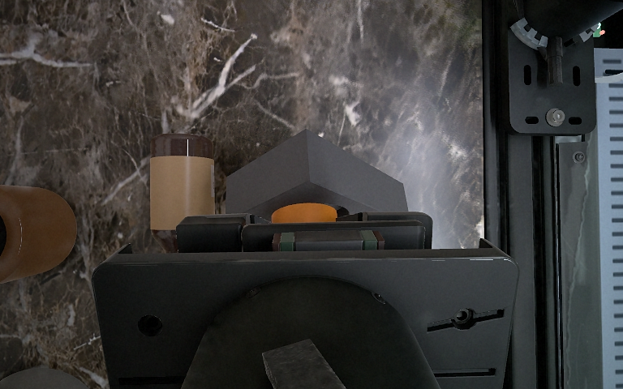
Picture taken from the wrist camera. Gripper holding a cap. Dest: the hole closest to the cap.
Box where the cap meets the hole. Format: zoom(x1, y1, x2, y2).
zoom(220, 140, 410, 330)
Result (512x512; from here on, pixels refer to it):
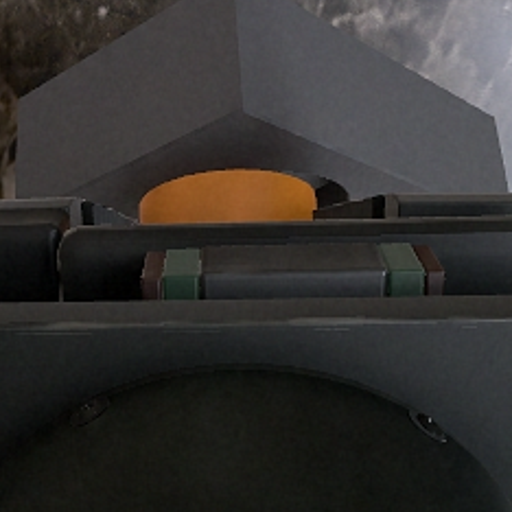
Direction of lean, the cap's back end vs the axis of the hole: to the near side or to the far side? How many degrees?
1° to the far side
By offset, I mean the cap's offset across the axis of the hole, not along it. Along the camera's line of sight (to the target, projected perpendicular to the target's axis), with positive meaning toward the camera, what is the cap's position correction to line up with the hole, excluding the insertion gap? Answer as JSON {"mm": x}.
{"mm": -16.0}
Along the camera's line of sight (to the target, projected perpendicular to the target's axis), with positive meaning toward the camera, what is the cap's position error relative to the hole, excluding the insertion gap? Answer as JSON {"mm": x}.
{"mm": 16.0}
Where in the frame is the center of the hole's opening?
x=259, y=207
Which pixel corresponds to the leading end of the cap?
x=227, y=203
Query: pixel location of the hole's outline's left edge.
x=169, y=213
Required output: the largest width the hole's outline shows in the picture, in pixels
181
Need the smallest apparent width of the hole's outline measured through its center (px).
65
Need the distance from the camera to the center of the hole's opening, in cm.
19.7 cm
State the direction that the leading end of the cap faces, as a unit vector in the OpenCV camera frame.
[-0.07, -0.91, 0.40]
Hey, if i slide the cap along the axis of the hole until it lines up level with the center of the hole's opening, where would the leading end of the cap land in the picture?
x=226, y=179
